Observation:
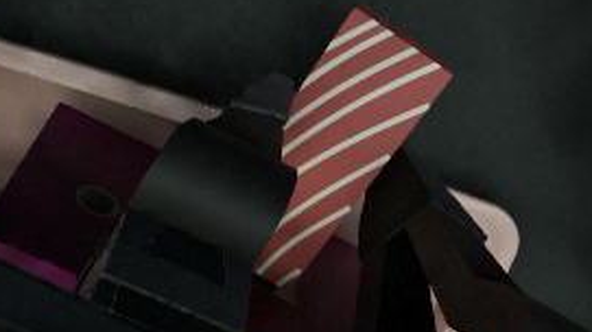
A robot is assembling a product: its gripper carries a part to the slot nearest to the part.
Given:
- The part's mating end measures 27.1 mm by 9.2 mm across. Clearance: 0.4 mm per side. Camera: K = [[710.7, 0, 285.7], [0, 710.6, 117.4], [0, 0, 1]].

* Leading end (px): [246, 257]
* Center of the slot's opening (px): [241, 267]
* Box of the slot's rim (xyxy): [193, 235, 287, 299]
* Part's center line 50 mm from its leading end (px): [350, 111]
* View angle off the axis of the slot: 58 deg
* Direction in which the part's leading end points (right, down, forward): [-0.52, 0.77, 0.36]
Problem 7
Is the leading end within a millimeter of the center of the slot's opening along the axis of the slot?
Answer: No
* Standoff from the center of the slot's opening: 3.0 mm
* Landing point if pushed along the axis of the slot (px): [241, 265]
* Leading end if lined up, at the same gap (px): [247, 259]
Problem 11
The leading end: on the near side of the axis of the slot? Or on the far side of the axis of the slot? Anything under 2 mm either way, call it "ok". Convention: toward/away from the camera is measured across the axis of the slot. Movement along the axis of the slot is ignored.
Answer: ok
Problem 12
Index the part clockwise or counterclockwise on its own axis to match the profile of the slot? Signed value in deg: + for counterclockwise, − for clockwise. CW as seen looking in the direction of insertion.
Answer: 12
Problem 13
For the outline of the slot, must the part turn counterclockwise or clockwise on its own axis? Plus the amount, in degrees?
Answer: Counterclockwise, 12 deg
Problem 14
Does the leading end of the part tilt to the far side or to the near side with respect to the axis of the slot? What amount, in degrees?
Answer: 0 deg
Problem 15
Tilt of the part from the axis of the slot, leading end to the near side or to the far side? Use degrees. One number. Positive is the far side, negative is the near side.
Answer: 0
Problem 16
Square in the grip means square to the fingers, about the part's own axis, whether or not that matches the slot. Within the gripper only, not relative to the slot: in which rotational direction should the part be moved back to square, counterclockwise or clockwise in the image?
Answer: Counterclockwise
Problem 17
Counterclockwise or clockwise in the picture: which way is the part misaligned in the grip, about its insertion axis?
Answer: clockwise
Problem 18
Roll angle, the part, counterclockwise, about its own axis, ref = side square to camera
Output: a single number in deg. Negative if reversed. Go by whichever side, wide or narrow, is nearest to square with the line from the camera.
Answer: 8
